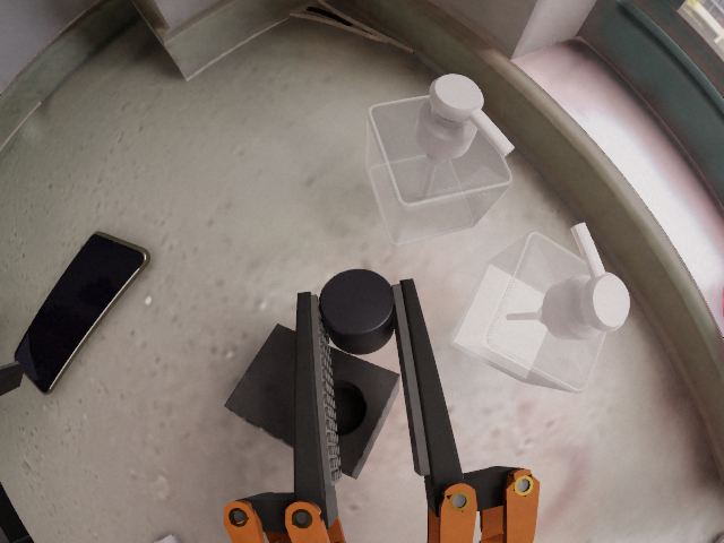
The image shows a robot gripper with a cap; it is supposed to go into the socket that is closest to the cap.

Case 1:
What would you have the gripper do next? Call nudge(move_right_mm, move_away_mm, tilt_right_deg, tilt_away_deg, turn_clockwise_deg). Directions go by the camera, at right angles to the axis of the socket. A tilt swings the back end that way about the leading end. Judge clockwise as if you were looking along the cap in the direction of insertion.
nudge(-18.7, -18.2, 1, 4, 0)
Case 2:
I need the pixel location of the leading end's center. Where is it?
[360, 323]
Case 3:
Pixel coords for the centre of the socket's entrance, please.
[336, 407]
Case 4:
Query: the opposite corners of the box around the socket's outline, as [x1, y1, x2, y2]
[306, 379, 366, 436]
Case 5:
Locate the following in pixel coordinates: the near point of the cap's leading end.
[370, 354]
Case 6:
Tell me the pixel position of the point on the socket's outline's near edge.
[343, 435]
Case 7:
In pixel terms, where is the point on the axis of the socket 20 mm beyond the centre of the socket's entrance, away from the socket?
[329, 393]
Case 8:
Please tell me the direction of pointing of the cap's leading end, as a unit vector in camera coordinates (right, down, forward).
[0.06, 0.56, 0.83]
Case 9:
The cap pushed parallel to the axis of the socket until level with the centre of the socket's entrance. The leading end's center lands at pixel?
[366, 361]
